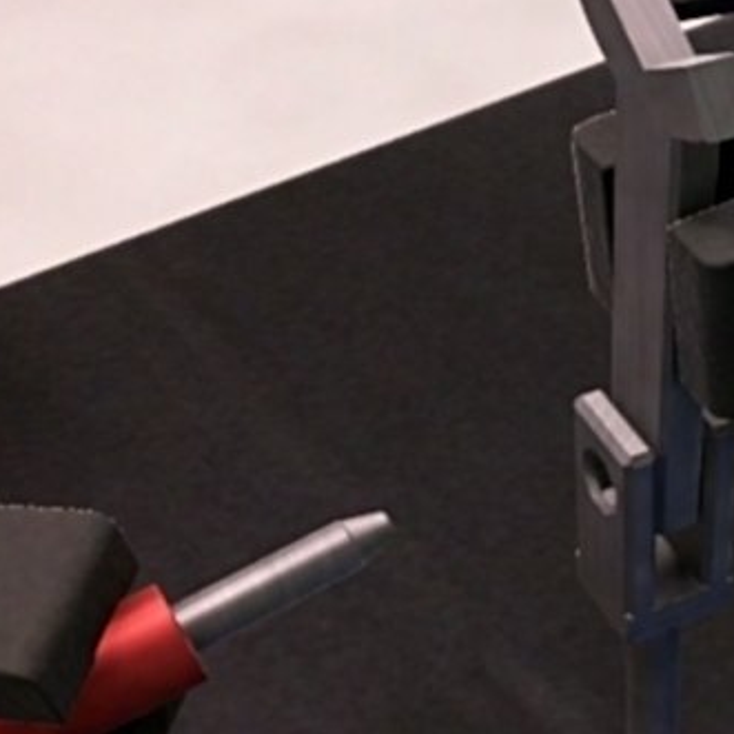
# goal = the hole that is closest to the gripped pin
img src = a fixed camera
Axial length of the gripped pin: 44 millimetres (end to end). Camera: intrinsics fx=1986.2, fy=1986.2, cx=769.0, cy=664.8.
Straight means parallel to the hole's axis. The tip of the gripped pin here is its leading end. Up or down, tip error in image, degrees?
Up 8.3°
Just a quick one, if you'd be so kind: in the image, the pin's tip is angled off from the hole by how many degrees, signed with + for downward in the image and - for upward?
-8.3°
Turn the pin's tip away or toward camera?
away
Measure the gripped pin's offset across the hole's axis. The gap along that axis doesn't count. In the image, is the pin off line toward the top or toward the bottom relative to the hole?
Toward the top
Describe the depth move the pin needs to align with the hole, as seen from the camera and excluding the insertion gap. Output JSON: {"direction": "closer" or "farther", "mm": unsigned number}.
{"direction": "farther", "mm": 2.4}
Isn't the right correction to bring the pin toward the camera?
No
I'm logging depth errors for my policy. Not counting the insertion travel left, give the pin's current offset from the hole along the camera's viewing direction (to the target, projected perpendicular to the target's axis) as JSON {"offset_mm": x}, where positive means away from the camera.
{"offset_mm": -2.4}
